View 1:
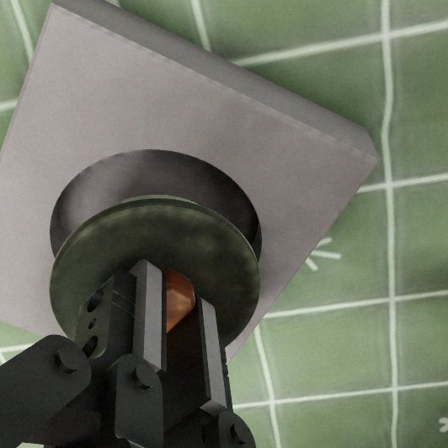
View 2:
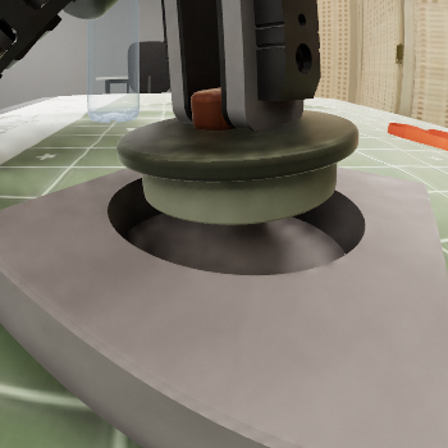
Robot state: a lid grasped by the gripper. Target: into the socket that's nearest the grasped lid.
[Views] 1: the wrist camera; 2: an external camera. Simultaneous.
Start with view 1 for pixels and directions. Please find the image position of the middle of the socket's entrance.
[155, 244]
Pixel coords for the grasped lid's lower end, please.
[154, 266]
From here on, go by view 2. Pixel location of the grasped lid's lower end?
[239, 181]
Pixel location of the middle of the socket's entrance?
[237, 201]
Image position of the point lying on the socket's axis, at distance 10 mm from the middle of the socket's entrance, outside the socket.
[240, 162]
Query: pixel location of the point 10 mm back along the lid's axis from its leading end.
[237, 143]
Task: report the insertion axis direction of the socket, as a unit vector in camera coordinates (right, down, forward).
[0.00, 0.96, 0.28]
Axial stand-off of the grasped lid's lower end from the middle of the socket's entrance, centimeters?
0.36 cm
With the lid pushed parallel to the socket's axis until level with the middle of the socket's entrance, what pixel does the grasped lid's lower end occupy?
[239, 194]
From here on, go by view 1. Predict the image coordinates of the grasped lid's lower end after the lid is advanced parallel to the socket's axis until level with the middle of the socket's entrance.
[155, 259]
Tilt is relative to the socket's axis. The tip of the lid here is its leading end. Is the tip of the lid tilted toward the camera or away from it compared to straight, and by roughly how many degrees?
Away from the camera, 2°
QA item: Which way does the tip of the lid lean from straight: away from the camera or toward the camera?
The tip leans 2° away from the camera.
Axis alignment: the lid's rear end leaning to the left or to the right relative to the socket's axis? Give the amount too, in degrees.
6° right
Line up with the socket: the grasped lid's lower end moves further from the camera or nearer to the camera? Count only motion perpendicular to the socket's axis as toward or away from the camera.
nearer
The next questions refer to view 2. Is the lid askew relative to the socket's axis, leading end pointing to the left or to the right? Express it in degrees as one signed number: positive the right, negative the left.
+6
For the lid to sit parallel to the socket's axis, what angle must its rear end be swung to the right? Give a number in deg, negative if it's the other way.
+6
